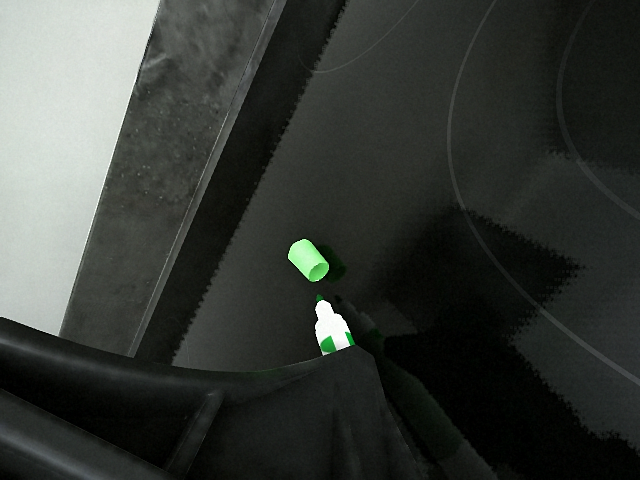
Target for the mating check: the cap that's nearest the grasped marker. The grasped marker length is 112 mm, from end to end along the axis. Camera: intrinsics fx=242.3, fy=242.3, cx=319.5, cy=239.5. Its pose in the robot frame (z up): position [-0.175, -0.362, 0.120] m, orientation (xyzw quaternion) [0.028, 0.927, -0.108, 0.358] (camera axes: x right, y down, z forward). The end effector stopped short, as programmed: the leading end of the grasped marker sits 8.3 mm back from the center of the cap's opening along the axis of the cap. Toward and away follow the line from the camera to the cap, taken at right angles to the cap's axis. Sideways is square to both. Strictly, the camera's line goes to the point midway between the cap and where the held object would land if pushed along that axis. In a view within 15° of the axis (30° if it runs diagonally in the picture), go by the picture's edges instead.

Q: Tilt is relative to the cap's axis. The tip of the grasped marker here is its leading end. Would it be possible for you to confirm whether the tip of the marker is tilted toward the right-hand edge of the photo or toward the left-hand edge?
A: It is tilted toward the right-hand edge.
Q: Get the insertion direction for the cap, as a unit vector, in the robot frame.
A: [0.76, -0.65, 0.00]
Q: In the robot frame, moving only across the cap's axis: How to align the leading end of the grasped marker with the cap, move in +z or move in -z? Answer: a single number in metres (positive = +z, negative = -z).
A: 0.0012
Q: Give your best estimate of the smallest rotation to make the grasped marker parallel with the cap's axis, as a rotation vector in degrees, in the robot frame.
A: [-7, -9, 11]
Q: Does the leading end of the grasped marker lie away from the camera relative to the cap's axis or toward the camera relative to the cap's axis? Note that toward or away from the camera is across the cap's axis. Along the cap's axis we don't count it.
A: Away
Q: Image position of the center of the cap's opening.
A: [318, 271]
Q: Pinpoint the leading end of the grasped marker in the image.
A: [318, 295]
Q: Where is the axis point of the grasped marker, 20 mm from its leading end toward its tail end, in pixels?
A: [329, 323]
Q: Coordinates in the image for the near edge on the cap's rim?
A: [314, 266]
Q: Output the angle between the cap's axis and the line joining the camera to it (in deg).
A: 55
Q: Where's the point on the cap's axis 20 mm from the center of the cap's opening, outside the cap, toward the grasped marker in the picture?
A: [338, 293]
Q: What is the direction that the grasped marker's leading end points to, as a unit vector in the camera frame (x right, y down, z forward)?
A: [-0.30, -0.63, 0.72]
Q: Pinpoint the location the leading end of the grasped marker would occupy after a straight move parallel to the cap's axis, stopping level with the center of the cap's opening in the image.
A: [311, 286]
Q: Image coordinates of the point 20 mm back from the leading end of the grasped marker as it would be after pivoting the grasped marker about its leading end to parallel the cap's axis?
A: [337, 319]
